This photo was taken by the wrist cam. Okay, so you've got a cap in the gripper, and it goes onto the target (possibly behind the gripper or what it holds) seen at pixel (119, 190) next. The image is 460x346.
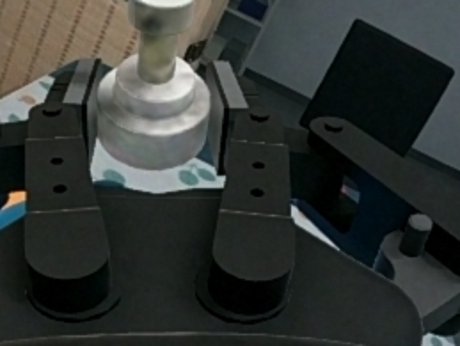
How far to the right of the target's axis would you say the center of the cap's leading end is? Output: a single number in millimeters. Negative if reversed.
0.7
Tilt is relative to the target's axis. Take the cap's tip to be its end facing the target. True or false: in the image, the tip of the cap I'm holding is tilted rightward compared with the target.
True
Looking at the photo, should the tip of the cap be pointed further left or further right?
It should be pointed further left.
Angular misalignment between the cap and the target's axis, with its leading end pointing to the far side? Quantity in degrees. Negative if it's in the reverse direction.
20.7
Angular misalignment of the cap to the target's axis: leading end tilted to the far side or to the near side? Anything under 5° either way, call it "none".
Far side
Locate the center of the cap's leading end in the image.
(151, 130)
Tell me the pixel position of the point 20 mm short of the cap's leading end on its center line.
(155, 84)
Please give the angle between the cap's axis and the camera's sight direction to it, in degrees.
44.8°
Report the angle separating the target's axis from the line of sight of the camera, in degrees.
55.5°
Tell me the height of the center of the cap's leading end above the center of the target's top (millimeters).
29.0 mm
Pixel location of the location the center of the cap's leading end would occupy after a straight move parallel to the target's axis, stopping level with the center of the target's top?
(119, 194)
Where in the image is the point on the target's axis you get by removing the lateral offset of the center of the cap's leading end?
(150, 126)
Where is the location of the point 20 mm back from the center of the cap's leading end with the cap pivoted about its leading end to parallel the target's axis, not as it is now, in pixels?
(176, 79)
